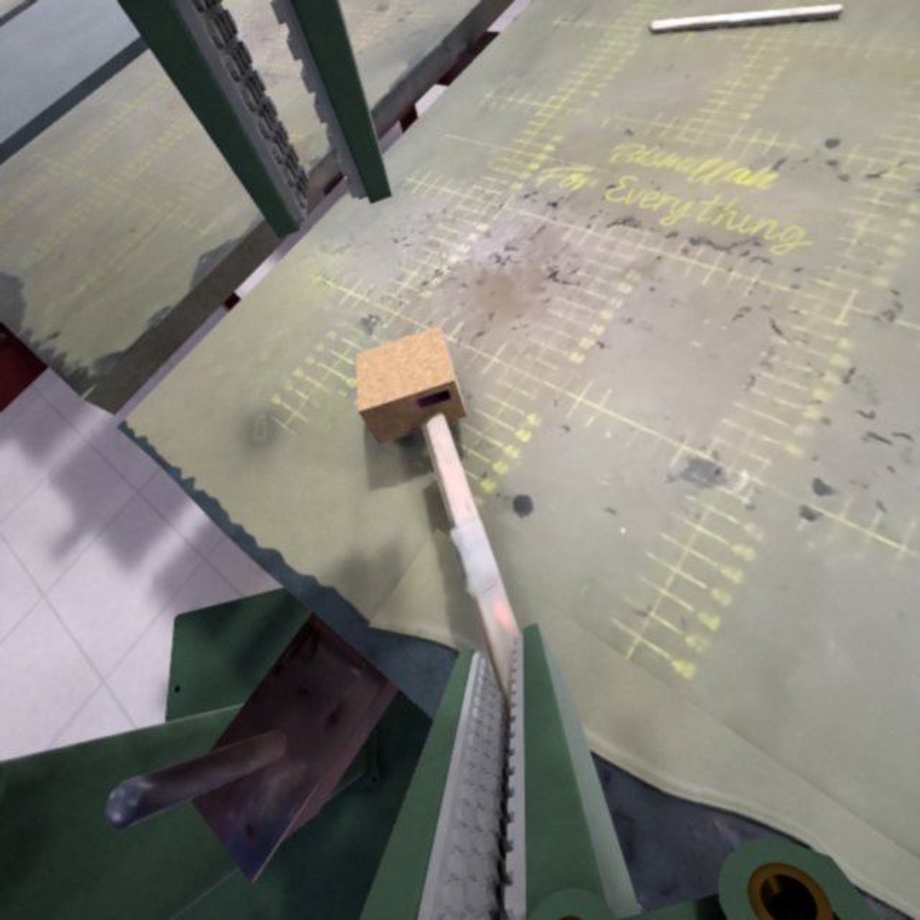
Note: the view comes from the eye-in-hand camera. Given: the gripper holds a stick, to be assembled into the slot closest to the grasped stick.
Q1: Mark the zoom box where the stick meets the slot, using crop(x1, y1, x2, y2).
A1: crop(370, 340, 520, 490)
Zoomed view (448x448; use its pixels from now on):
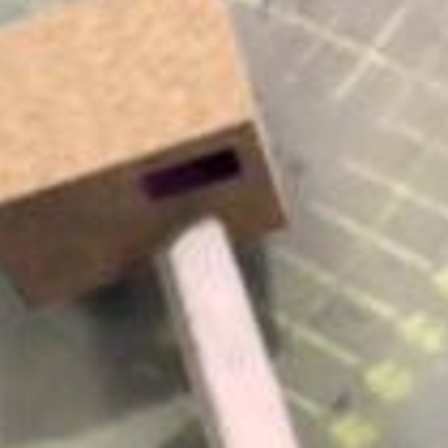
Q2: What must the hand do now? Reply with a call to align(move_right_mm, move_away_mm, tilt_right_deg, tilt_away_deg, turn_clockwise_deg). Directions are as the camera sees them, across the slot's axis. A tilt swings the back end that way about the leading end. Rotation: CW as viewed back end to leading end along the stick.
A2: align(2.6, -4.9, -5, -4, 14)
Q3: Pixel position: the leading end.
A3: x=184, y=227
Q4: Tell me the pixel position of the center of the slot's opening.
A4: x=191, y=175
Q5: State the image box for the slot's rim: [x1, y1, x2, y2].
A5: [141, 147, 241, 202]
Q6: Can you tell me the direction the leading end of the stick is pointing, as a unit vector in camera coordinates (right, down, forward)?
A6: [-0.27, -0.77, 0.58]
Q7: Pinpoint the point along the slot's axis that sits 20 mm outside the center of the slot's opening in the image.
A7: x=212, y=272
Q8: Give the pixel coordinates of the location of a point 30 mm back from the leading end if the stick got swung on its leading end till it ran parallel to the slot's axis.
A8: x=214, y=385
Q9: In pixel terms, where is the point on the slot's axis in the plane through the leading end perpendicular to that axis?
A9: x=196, y=199
